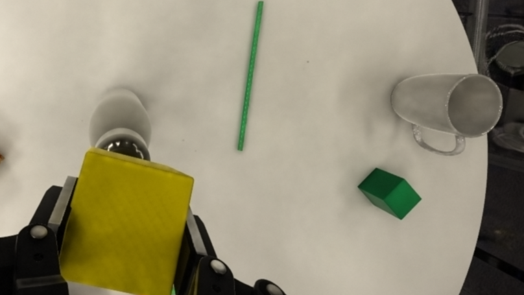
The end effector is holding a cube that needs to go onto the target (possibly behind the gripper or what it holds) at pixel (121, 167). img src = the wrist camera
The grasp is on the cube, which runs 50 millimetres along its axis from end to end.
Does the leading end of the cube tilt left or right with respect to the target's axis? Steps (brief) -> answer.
Leading end at [119, 198]
50 mm back along its center line: [127, 224]
If it were straight, that would be at [120, 256]
The difference has a component of 8.0 px right
At about 2.45 px/mm, that's 8.0 / 2.45 = 3.3 mm
Its back end leans asin(3.3 / 50) = 4° that way, so its leading end points left
Answer: Left
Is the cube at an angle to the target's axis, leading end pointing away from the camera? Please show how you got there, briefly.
If it were straight, the cube would be seen about 26° from end-on
It's seen about 12° from end-on
Its back end leans 26 - 12 = 14° toward the camera, so its leading end points away from the camera
Answer: Yes
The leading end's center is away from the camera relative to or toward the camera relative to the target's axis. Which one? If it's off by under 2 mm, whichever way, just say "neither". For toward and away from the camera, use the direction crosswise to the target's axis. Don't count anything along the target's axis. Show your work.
Leading end at [119, 198], target at [121, 167]
Gap along the axis ≈ 30.1 mm
Pushed straight on, it lands at [119, 177]
Its miss has a component of 9.7 px away from the camera
Scale that way ≈ 1.41 px/mm
Offset = 9.7 / 1.41 = 6.9 mm
Answer: Away
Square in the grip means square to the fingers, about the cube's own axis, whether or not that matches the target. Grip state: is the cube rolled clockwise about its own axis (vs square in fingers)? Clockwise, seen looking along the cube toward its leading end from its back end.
Yes
